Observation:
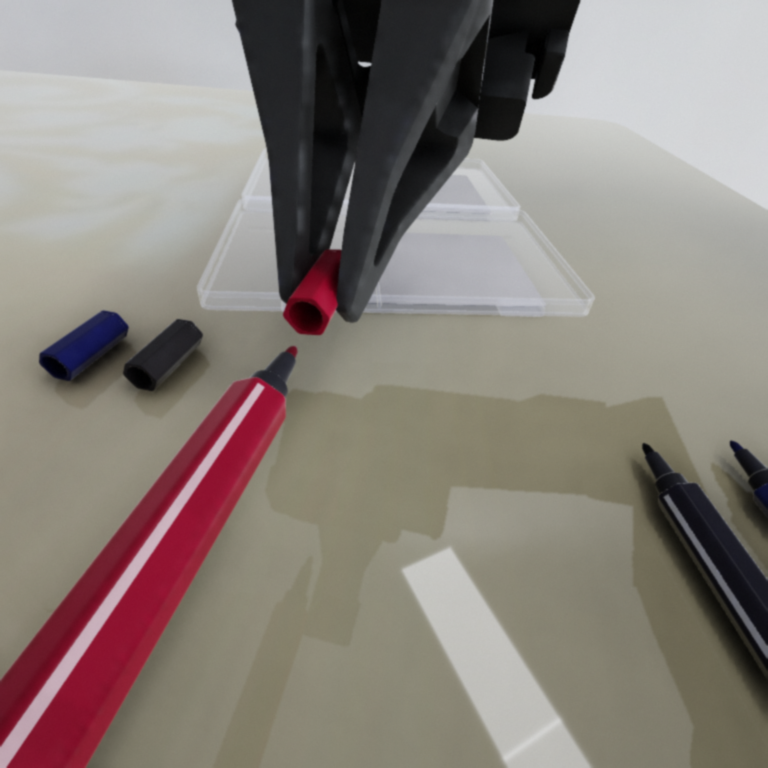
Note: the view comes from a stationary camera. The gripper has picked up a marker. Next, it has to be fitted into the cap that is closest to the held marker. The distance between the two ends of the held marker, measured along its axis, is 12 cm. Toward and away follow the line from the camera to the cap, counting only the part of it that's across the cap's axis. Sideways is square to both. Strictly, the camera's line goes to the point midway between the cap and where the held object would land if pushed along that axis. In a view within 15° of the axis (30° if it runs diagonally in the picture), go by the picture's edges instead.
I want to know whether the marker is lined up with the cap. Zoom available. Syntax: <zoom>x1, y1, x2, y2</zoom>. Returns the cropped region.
<zoom>150, 240, 410, 500</zoom>
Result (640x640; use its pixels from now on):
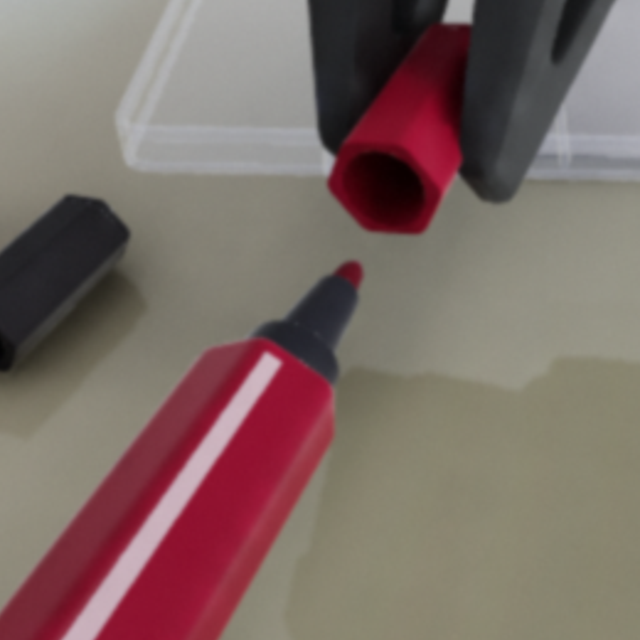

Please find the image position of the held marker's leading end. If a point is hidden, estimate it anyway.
[358, 262]

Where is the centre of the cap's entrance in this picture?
[383, 190]

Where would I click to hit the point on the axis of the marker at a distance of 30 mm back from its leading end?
[187, 518]

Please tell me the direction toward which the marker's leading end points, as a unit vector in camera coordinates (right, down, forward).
[0.21, -0.60, 0.77]

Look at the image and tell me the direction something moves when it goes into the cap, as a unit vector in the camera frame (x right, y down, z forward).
[0.22, -0.65, 0.73]

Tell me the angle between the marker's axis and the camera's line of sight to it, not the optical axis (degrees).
40°

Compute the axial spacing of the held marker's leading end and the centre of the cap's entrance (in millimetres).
14 mm

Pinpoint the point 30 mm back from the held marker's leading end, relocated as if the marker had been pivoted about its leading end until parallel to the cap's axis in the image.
[189, 536]

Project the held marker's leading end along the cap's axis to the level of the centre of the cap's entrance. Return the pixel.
[411, 176]

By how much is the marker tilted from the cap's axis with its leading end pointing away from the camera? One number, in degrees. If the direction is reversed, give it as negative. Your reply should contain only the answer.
3

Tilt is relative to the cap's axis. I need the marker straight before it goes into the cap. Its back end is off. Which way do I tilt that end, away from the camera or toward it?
Away from the camera.

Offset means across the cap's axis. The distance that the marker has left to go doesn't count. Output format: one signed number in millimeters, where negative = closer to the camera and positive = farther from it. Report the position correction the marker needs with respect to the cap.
3

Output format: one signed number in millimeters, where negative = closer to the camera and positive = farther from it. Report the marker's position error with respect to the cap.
-3

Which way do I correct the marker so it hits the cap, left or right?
left
